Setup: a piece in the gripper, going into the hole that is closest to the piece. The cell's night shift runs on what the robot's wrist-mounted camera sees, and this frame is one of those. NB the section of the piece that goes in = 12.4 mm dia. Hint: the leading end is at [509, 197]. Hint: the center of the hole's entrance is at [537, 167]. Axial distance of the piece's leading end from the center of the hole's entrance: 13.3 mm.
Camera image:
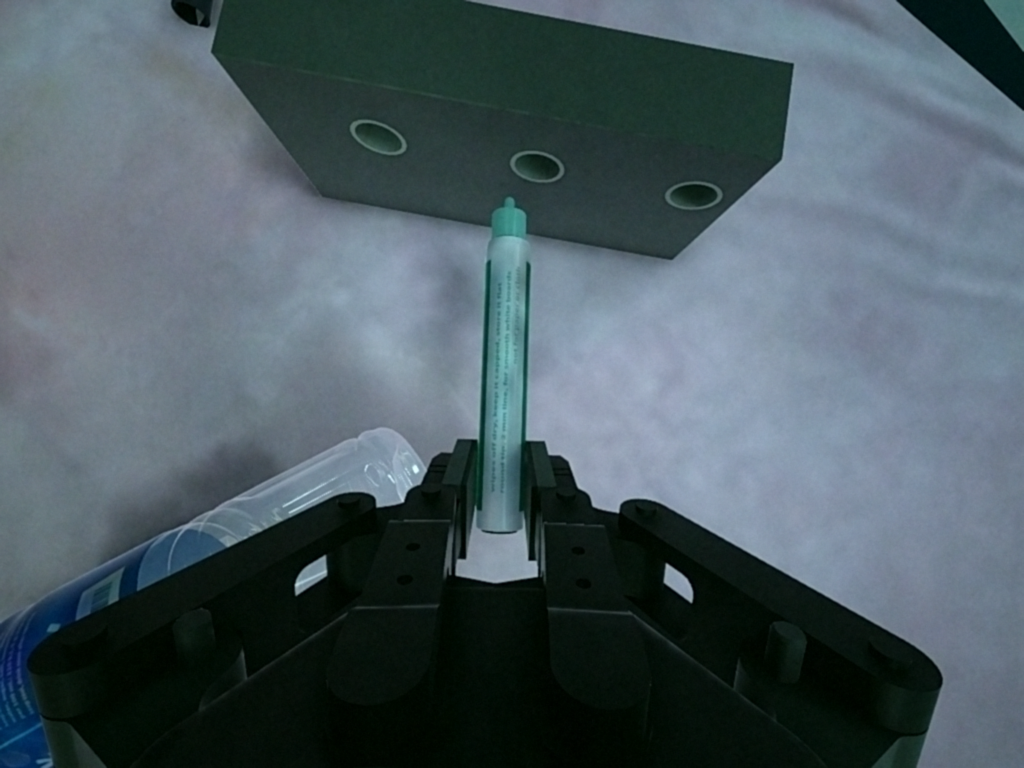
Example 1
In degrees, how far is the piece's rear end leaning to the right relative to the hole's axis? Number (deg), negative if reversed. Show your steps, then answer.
Leading end at [509, 197]
50 mm back along its center line: [505, 329]
If it were straight, that would be at [486, 329]
The difference has a component of 18.9 px to the right
At about 2.82 px/mm, that's 18.9 / 2.82 = 6.7 mm
Its rear end leans asin(6.7 / 50) = 8° that way, so its leading end points to the left
So: 8
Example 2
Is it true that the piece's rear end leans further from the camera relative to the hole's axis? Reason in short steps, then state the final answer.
Leading end at [509, 197]
50 mm back along its center line: [505, 329]
If it were straight, that would be at [486, 329]
The difference has a component of 2.2 px nearer to the camera
At about 0.55 px/mm, that's 2.2 / 0.55 = 4.0 mm
Its rear end leans asin(4.0 / 50) = 5° that way, so its leading end points further from the camera
So: No
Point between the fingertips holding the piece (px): [500, 475]
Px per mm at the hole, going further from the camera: 1.5
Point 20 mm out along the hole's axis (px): [528, 218]
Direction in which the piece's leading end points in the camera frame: [0.03, -0.99, 0.16]
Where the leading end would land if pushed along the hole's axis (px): [515, 163]
